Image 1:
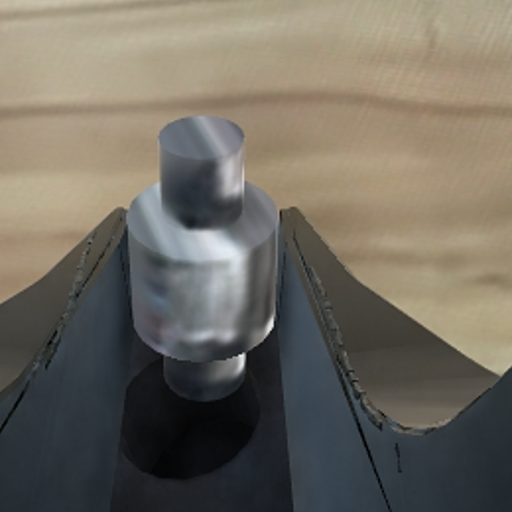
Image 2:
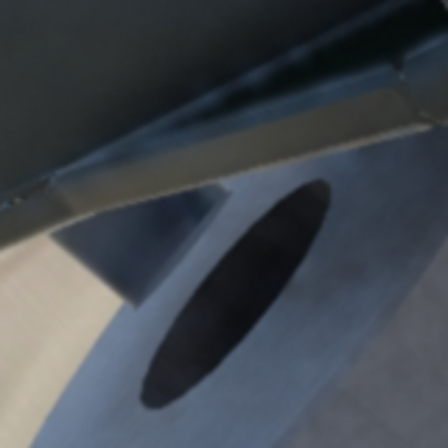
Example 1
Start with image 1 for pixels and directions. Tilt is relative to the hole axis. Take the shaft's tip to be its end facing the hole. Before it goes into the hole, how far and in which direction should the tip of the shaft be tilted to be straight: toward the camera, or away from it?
7° away from the camera
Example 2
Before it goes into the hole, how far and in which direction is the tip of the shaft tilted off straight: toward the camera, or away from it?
7° toward the camera
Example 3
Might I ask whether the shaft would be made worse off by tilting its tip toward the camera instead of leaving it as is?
Yes
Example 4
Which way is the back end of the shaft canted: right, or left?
It's canted right.
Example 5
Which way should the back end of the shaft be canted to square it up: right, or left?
It should be canted left.
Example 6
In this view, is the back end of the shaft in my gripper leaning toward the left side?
No
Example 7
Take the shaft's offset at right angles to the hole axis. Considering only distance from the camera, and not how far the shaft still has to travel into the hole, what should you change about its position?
Move it closer to the camera
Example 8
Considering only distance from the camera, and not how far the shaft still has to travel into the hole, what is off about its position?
It is too far from the camera
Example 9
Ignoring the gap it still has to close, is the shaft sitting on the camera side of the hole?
No
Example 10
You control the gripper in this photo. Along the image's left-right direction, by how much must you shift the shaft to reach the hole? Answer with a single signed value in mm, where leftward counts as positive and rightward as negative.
+4.6 mm
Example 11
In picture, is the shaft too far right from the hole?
Yes
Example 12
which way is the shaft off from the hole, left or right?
right
